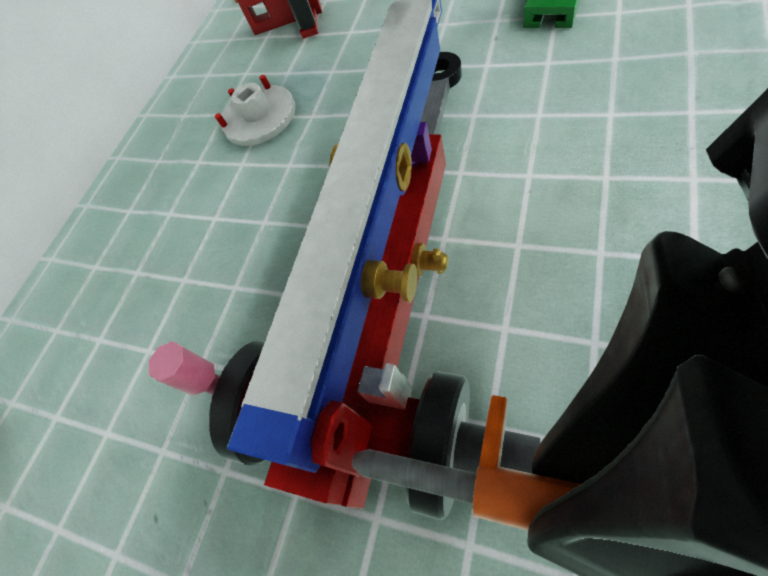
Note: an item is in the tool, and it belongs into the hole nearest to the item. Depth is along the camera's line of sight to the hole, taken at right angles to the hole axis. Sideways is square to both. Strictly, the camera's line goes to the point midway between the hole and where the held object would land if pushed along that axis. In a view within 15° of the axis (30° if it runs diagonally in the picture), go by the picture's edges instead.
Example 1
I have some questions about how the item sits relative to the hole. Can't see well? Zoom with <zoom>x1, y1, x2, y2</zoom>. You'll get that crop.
<zoom>300, 380, 460, 540</zoom>
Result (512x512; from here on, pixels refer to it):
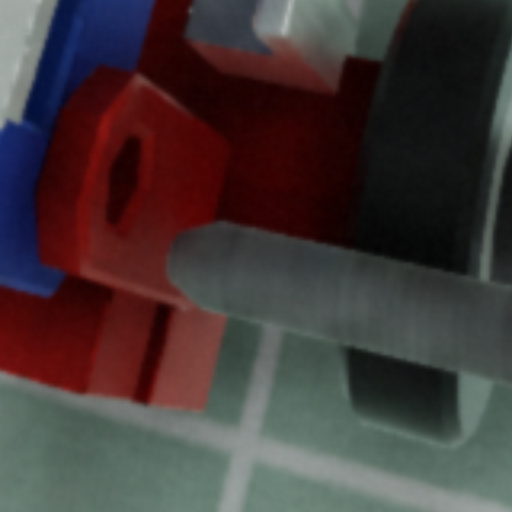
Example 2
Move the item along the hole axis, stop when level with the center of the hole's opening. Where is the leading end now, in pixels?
(122, 242)
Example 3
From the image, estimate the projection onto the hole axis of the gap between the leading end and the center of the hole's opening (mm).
5.5
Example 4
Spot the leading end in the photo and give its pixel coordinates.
(174, 256)
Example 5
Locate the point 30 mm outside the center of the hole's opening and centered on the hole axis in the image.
(430, 250)
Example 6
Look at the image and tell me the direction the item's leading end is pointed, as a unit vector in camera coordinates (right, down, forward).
[-0.94, -0.08, 0.34]
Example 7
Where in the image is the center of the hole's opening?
(130, 179)
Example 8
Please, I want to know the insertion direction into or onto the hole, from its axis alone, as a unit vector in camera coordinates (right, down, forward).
[-0.94, -0.11, 0.32]
